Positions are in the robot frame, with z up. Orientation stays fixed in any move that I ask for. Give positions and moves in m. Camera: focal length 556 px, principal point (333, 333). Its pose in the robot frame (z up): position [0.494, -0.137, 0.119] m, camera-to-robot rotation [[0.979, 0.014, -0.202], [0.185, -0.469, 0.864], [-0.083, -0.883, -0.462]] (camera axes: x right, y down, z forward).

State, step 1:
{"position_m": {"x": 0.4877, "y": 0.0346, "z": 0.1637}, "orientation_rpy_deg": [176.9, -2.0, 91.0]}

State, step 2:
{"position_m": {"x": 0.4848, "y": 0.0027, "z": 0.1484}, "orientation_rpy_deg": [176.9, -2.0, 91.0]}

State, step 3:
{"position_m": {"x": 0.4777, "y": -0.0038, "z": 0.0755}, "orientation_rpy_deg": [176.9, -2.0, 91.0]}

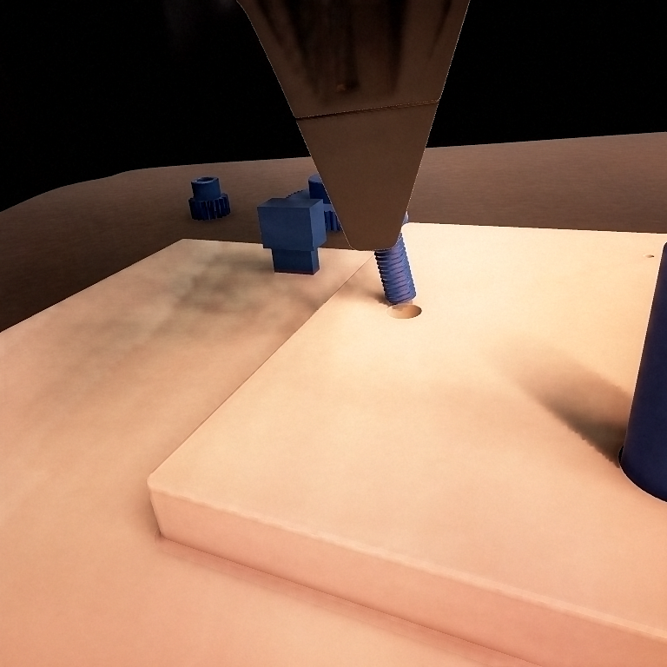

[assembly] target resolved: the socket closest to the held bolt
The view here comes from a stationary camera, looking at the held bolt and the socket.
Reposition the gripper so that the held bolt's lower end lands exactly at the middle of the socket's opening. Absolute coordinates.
{"x": 0.4787, "y": -0.0087, "z": 0.0737}

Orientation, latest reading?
[176.9, -2.0, 91.0]

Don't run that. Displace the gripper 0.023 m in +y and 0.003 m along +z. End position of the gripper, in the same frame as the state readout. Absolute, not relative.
{"x": 0.4777, "y": 0.0192, "z": 0.0785}
